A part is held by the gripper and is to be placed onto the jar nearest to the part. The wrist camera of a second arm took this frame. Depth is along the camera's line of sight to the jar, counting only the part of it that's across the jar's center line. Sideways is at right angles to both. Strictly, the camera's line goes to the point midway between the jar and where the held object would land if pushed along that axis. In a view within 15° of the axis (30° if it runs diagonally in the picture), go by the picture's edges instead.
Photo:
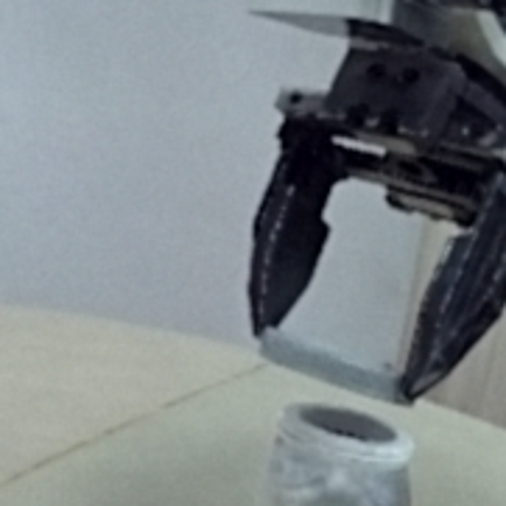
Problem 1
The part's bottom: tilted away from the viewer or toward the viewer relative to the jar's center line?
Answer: Toward
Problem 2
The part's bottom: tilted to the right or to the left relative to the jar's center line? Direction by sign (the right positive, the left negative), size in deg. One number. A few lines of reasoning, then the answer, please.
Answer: Bottom at (336, 379)
10 mm back along its center line: (345, 350)
If it were straight, that would be at (341, 349)
The difference has a component of 3.4 px to the right
At about 3.3 px/mm, that's 3.4 / 3.3 = 1.0 mm
Its upper end leans asin(1.0 / 10) = 6° that way, so its bottom points to the left
Final answer: -6
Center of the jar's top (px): (347, 422)
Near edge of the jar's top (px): (344, 441)
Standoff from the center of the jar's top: 16.2 mm
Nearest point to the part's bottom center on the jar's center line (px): (356, 377)
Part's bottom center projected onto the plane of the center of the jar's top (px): (327, 425)
